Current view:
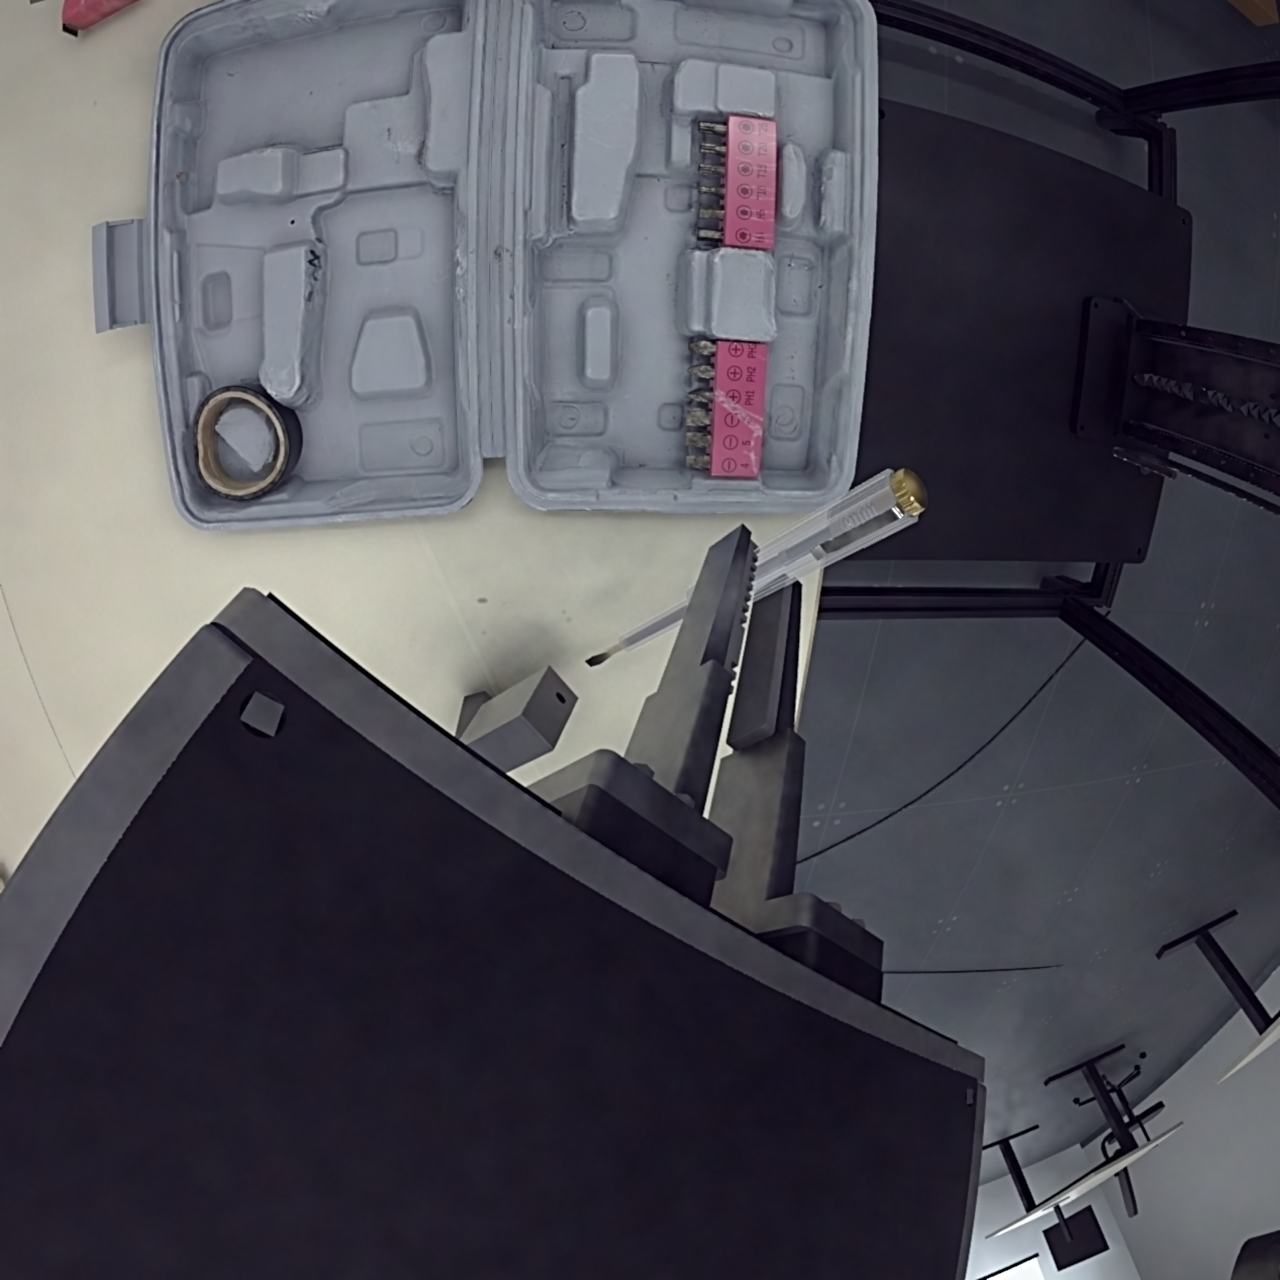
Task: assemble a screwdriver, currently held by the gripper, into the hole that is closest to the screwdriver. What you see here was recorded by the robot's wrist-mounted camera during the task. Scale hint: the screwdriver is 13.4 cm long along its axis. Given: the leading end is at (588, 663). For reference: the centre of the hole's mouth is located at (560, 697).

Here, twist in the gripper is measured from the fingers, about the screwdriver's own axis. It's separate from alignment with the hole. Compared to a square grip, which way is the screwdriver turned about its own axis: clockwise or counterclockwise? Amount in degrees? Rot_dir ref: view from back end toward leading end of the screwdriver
Can't tell exactly from this view: probably between 22 degrees clockwise and 12 degrees counterclockwise. A closer look or another angle would help.

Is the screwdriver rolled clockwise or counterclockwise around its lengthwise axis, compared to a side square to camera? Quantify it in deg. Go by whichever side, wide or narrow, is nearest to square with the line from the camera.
Can't tell exactly from this view: probably between 5 degrees clockwise and 30 degrees counterclockwise. A closer look or another angle would help.

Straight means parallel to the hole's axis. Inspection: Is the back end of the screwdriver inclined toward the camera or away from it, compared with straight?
The back end is inclined 19° toward the camera.

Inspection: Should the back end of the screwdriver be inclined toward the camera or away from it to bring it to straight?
The back end should be inclined 19° away from the camera.

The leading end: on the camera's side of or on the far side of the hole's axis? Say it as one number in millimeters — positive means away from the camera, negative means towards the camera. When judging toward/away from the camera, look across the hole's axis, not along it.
2.7

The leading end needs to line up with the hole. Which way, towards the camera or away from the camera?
towards

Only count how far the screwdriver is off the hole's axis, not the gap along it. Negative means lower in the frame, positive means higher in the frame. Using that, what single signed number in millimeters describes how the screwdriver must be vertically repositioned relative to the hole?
-5.9 mm

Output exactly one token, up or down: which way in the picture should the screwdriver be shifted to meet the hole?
down

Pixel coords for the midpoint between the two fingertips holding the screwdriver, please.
(756, 568)

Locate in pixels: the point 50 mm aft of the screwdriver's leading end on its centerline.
(678, 615)

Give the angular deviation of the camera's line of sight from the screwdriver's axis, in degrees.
38 degrees

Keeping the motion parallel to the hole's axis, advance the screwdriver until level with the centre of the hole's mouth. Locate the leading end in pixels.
(556, 681)
